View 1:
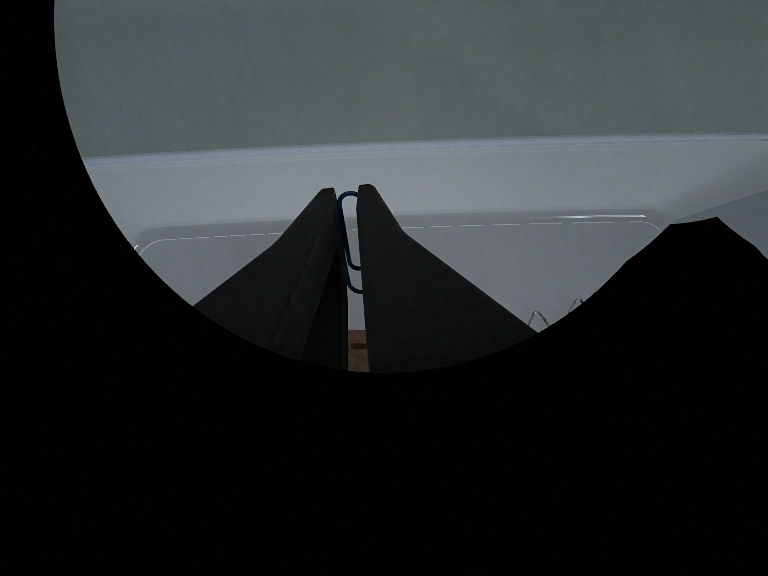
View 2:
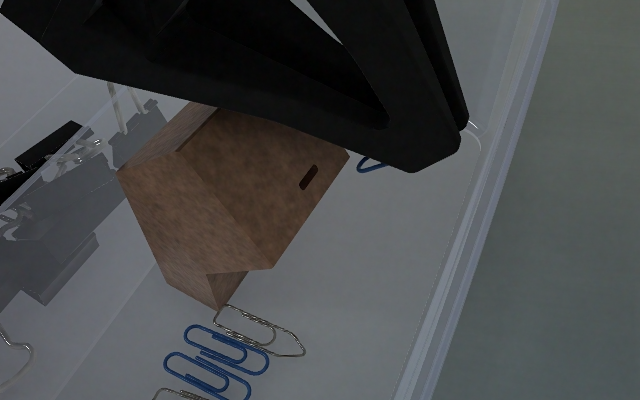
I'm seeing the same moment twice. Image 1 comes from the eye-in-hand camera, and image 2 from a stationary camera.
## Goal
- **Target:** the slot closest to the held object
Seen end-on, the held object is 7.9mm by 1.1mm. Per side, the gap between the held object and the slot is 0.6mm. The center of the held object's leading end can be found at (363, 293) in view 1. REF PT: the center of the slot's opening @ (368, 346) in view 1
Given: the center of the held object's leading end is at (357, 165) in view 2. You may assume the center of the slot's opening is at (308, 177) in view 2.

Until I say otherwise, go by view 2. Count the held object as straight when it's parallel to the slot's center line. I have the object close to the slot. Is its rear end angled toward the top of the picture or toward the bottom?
Top

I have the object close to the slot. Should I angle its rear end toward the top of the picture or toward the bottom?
Bottom

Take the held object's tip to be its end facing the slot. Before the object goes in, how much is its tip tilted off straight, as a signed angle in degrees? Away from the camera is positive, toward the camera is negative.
-4°

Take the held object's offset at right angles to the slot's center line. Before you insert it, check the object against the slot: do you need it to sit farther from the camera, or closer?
Closer
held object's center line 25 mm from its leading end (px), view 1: (348, 203)
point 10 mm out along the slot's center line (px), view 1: (366, 316)
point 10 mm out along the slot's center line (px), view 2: (336, 170)
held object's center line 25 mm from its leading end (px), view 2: (447, 137)
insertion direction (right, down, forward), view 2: [-0.71, 0.13, 0.69]
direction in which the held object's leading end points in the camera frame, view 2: [-0.73, 0.21, 0.65]
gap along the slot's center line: 16.6 mm
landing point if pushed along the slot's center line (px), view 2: (310, 176)
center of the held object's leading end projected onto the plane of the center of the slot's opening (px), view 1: (366, 345)

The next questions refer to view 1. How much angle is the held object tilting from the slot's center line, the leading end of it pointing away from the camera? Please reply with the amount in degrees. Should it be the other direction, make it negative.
1

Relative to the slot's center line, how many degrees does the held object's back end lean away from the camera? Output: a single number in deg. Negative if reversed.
-1
